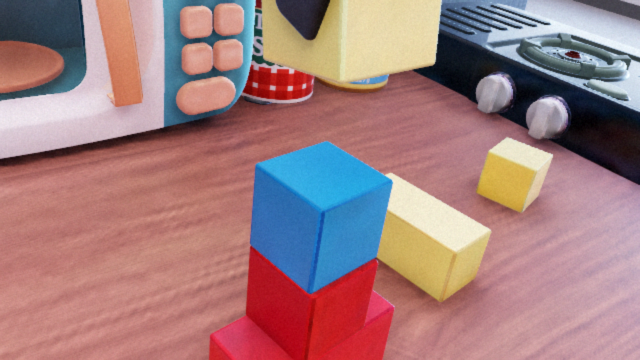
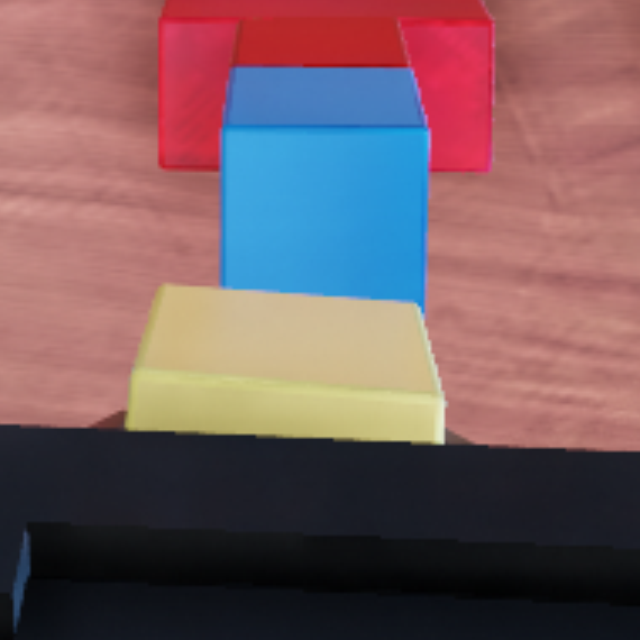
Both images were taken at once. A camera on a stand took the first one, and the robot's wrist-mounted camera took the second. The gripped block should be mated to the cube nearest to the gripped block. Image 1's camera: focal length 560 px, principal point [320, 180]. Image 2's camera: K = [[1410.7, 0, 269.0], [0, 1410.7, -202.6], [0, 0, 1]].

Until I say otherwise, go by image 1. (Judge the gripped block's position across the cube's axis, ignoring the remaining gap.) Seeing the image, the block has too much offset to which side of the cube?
The right

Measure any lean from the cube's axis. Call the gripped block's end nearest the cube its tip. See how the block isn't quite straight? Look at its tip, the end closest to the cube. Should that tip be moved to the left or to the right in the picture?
Left

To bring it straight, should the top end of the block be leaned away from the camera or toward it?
Lean it 6 degrees toward the camera.

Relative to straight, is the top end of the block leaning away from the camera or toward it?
It leans 6 degrees away from the camera.

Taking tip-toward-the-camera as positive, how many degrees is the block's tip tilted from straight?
6 degrees

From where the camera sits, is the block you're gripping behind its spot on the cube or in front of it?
In front

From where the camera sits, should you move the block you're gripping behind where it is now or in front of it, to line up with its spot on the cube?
Behind

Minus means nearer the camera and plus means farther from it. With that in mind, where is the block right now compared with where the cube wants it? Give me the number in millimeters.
-10 mm
